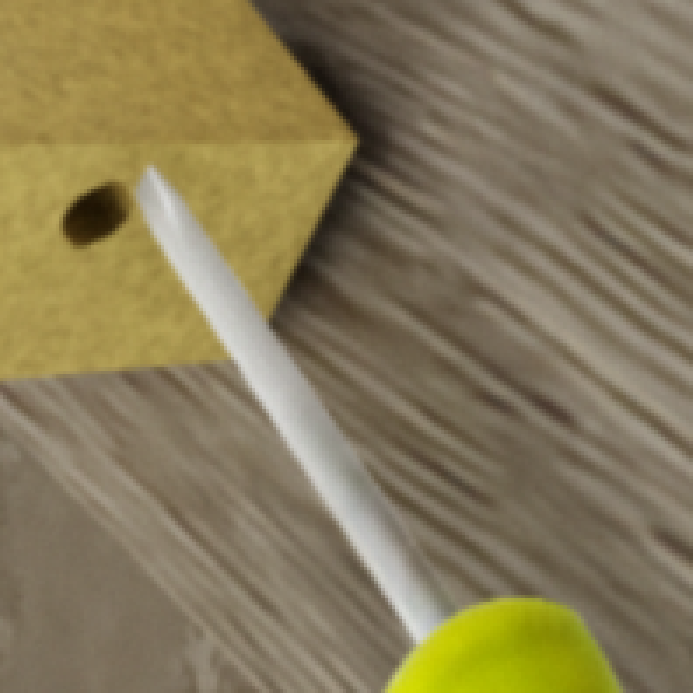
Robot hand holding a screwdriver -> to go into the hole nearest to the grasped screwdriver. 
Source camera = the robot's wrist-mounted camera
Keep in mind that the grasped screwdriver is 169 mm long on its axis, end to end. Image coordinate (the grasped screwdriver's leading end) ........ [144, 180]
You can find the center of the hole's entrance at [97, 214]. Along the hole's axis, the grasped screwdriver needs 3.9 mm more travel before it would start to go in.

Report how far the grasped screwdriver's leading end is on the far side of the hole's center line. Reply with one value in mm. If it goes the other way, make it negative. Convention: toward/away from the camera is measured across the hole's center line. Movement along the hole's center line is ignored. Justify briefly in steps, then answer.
Leading end at [144, 180], hole at [97, 214]
Gap along the axis ≈ 3.9 mm
Pushed straight in, it lands at [130, 159]
Its miss has a component of 27.3 px towards the camera
Scale that way ≈ 5.25 px/mm
Offset = 27.3 / 5.25 = 5.2 mm
So: -5.2
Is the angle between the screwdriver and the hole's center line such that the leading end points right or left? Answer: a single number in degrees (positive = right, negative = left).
0
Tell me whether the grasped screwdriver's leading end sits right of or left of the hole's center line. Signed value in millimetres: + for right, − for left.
6.9
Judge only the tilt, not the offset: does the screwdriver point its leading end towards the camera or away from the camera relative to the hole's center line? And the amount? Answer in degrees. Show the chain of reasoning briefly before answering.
Leading end at [144, 180]
50 mm back along its center line: [340, 476]
If it were straight, that would be at [356, 497]
The difference has a component of 24.6 px towards the camera
At about 5.05 px/mm, that's 24.6 / 5.05 = 4.9 mm
Its back end leans asin(4.9 / 50) = 6° that way, so its leading end points away from the camera
So: Away, 6 degrees
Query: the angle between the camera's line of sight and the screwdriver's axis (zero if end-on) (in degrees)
45 degrees
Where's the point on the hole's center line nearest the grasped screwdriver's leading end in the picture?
[111, 235]
